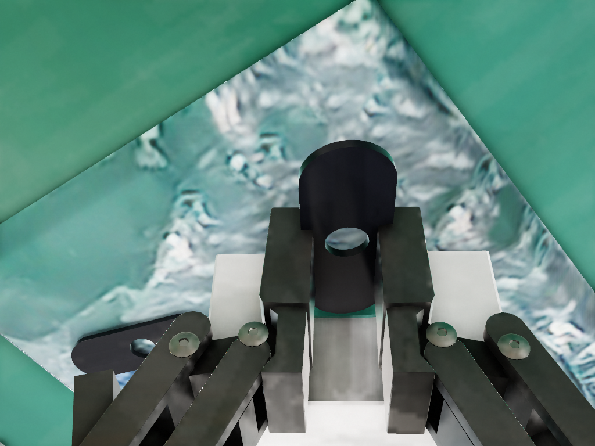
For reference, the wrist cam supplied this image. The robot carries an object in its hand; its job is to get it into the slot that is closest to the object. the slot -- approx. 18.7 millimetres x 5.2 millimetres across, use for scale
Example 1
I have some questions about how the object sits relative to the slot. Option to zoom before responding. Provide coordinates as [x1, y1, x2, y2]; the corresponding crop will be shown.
[170, 60, 490, 380]
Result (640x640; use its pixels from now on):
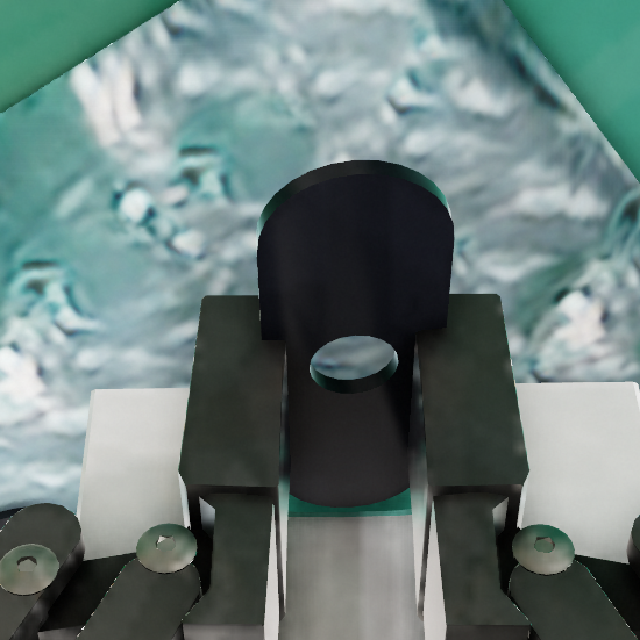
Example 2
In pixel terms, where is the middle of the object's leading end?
(350, 500)
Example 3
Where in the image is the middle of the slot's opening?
(342, 490)
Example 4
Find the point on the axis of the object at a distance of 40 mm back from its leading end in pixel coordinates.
(355, 192)
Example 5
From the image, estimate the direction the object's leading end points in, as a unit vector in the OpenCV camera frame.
[0.04, 0.67, 0.74]
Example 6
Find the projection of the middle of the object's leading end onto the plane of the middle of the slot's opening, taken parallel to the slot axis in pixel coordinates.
(350, 506)
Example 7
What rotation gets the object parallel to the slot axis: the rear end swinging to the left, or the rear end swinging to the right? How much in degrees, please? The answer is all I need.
0°
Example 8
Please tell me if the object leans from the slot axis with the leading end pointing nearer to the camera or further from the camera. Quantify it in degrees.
0°
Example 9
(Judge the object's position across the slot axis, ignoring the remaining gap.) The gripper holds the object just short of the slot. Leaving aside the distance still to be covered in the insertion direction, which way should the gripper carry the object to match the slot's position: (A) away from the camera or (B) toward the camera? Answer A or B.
A
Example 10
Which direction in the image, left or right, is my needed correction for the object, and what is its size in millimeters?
Left, 1 mm
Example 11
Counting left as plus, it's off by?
-1 mm
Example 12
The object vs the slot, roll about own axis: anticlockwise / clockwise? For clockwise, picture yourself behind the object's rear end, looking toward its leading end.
anticlockwise
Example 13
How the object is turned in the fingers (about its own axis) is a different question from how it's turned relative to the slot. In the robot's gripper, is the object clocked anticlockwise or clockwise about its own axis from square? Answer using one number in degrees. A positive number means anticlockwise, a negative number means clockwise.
+6
